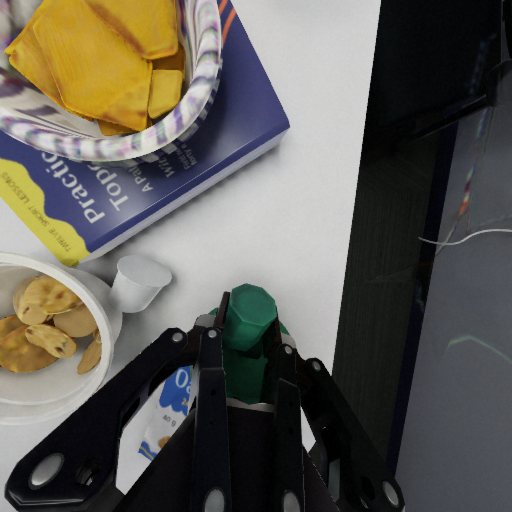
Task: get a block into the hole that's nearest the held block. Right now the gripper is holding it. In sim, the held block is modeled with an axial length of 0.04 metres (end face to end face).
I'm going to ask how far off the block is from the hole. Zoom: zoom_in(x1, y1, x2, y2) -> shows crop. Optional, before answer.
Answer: zoom_in(180, 250, 310, 380)
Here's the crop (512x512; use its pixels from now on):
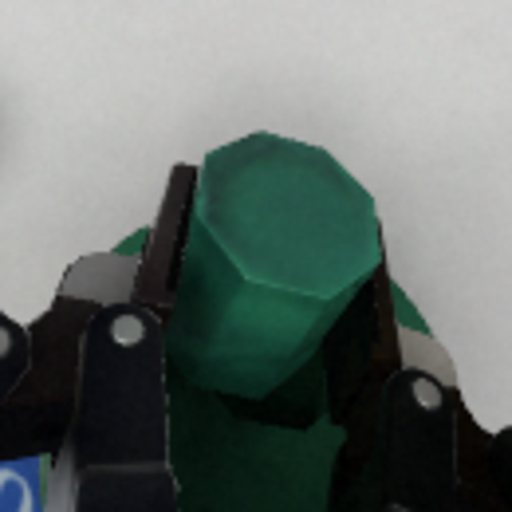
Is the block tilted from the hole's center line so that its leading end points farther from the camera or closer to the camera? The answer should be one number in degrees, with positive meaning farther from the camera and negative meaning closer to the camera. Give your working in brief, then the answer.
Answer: Leading end at (233, 310)
30 mm back along its center line: (275, 231)
If it were straight, that would be at (269, 213)
The difference has a component of 13.1 px closer to the camera
At about 3.26 px/mm, that's 13.1 / 3.26 = 4.0 mm
Its back end leans asin(4.0 / 30) = 8° that way, so its leading end points farther from the camera
So: 8
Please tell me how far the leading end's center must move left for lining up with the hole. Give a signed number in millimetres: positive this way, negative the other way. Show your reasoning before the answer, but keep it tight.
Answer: Leading end at (233, 310), hole at (270, 346)
Gap along the axis ≈ 10.4 mm
Pushed straight in, it lands at (222, 340)
Its miss has a component of 47.1 px left
Scale that way ≈ 4.21 px/mm
Offset = 47.1 / 4.21 = 11.2 mm
So: -11.2
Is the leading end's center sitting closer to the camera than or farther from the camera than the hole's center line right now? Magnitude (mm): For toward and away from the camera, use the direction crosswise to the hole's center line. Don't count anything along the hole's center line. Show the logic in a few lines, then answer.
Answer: Leading end at (233, 310), hole at (270, 346)
Gap along the axis ≈ 10.4 mm
Pushed straight in, it lands at (222, 340)
Its miss has a component of 14.7 px closer to the camera
Scale that way ≈ 3.57 px/mm
Offset = 14.7 / 3.57 = 4.1 mm
So: 4.1 mm closer
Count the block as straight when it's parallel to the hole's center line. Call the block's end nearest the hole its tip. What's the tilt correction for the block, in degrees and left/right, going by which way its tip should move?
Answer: 5° right
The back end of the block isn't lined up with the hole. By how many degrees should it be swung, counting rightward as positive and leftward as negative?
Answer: -5°
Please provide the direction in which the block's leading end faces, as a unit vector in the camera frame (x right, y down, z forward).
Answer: [-0.34, 0.78, 0.53]
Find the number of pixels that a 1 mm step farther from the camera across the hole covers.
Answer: 3.5
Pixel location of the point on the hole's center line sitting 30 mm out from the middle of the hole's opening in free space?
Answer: (308, 256)
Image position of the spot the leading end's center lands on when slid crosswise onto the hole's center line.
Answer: (283, 317)
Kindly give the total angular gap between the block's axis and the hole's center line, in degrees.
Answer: 9
